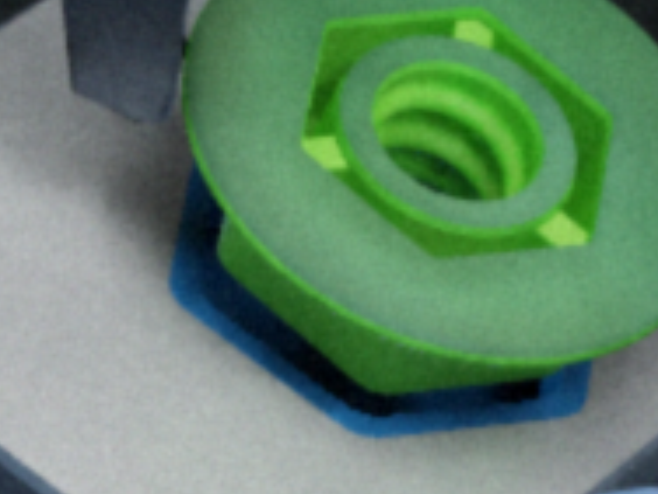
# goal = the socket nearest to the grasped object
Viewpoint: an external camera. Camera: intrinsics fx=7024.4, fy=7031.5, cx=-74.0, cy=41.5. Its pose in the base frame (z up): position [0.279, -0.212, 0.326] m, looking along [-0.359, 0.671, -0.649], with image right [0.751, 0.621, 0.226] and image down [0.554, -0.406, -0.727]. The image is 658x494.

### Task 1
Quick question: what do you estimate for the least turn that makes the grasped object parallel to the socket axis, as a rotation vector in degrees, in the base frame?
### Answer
[-4, -6, 0]

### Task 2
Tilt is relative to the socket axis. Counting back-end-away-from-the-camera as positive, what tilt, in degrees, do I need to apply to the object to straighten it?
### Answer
6 degrees

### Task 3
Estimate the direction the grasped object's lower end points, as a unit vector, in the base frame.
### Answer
[-0.10, 0.07, -0.99]
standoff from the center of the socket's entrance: 3 mm
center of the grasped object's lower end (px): x=401, y=244
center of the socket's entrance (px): x=389, y=272
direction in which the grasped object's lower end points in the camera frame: [-0.26, 0.64, 0.72]

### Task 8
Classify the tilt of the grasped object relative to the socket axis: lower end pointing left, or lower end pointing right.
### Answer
left

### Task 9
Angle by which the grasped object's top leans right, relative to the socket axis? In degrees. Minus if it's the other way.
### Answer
4
